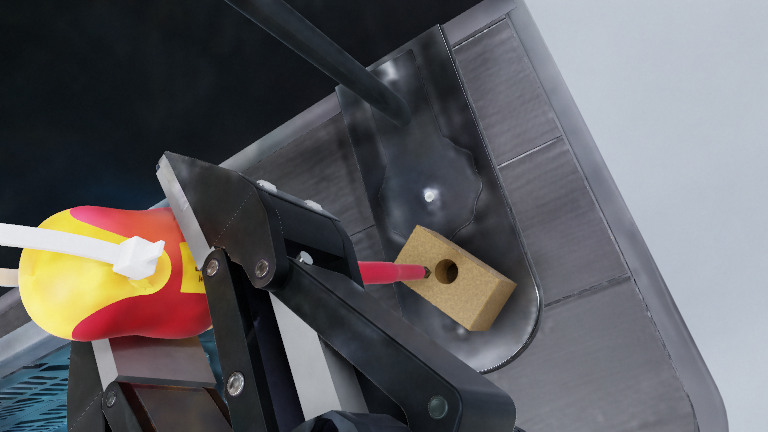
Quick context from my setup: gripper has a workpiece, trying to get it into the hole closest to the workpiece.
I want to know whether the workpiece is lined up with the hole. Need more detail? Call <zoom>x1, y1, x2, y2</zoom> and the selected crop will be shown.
<zoom>370, 220, 470, 320</zoom>
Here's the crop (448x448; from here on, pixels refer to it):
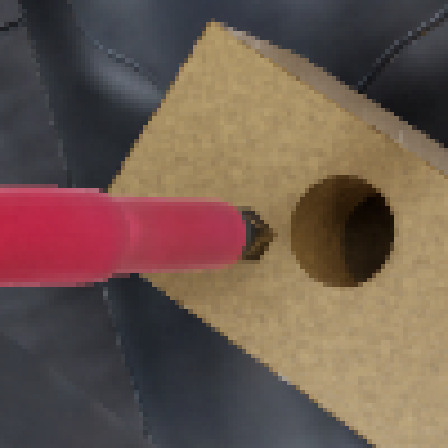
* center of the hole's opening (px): (341, 231)
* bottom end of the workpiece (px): (271, 235)
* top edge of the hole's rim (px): (354, 175)
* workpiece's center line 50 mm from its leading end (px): (76, 237)
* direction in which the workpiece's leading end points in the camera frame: [0.44, 0.08, 0.89]
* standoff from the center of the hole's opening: 0 mm
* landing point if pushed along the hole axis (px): (273, 235)
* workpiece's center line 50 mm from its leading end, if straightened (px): (76, 189)

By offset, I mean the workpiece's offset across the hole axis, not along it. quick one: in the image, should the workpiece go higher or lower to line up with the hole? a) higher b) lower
a

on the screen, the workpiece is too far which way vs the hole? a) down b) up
a

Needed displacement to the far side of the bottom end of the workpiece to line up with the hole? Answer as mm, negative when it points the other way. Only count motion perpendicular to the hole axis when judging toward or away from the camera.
-8

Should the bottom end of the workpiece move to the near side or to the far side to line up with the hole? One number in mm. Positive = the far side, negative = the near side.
-8

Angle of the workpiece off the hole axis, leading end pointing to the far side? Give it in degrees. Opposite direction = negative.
1

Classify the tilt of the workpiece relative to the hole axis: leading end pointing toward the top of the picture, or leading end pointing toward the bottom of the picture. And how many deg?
up, 5°

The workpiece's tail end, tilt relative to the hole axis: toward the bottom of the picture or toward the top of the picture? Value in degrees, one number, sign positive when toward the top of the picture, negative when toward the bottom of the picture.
-5
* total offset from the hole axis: 8 mm
